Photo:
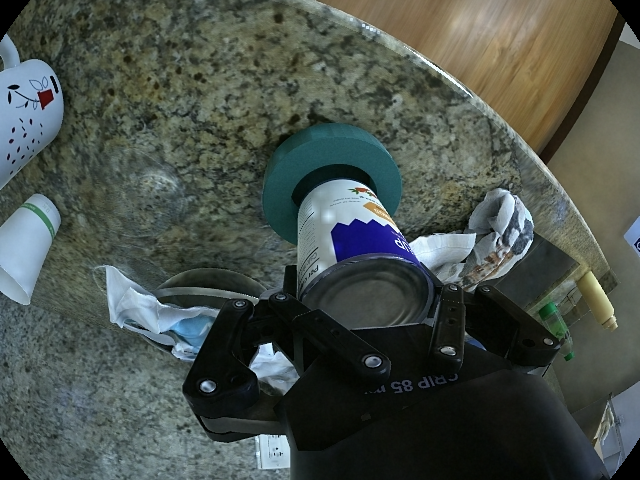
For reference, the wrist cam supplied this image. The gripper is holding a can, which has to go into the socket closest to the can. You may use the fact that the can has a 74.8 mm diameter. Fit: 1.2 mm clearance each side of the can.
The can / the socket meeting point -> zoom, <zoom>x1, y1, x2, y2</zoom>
<zoom>170, 100, 470, 400</zoom>
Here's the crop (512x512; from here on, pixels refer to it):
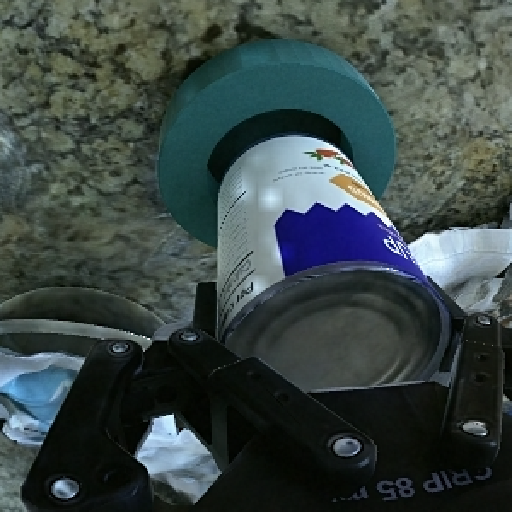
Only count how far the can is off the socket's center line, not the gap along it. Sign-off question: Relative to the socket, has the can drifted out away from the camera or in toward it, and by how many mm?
Out away from the camera, 10.8 mm
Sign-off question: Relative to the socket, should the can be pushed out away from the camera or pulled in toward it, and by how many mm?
In toward the camera, 10.8 mm
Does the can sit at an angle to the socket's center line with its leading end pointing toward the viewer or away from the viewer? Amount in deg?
15° away
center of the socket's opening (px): (281, 174)
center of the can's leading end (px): (290, 201)
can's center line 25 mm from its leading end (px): (297, 226)
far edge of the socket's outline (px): (295, 225)
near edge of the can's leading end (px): (271, 135)
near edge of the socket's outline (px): (263, 112)
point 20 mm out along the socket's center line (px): (288, 200)
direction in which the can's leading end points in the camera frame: [-0.07, -0.52, 0.85]
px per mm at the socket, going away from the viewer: 1.5
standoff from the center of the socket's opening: 9.7 mm
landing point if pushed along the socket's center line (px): (286, 189)
